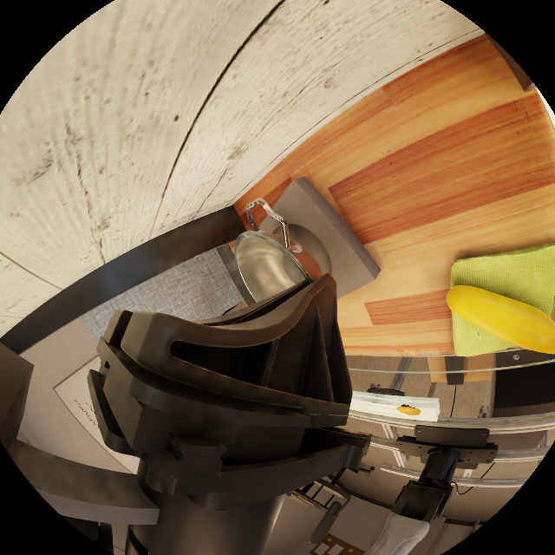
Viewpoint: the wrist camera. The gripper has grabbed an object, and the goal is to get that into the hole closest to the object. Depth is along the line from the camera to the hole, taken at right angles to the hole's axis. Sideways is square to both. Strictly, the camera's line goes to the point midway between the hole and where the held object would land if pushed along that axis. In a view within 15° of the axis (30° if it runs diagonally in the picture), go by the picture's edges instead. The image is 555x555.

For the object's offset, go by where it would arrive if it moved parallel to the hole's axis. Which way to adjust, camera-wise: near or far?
Far.
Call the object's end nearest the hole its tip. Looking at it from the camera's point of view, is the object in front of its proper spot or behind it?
front
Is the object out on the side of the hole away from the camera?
No
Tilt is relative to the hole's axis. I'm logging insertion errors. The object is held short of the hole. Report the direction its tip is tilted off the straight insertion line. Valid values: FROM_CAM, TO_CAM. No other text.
TO_CAM
